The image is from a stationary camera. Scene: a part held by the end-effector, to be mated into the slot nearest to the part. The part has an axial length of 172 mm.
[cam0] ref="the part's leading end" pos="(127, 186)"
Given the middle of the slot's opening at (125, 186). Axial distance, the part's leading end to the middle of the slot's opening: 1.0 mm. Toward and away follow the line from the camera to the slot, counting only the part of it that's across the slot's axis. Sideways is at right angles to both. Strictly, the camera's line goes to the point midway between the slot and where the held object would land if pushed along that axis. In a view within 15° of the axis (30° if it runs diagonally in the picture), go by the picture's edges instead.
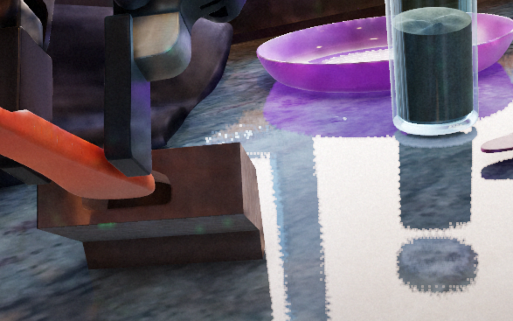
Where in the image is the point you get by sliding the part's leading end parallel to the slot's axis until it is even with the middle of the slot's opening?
(128, 186)
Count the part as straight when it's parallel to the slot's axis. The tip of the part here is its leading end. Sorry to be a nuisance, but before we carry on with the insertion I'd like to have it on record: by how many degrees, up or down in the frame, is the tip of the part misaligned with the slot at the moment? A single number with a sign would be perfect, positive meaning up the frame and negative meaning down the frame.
+2°
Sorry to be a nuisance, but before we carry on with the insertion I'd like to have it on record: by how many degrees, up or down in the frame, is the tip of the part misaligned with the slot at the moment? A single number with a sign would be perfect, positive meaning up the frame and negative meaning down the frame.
+2°
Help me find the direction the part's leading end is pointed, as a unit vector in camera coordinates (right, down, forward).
[0.18, 0.11, 0.98]
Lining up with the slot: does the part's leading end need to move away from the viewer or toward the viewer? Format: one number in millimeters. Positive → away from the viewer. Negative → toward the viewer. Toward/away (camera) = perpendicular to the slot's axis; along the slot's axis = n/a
1
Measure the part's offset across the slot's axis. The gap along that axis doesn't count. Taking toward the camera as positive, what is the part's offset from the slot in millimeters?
1 mm
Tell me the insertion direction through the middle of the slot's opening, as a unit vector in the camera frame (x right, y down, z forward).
[0.19, 0.16, 0.97]
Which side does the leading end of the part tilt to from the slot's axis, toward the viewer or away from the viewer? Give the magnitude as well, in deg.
away, 2 degrees
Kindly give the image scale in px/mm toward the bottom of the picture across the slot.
3.1
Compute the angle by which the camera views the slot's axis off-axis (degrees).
21 degrees
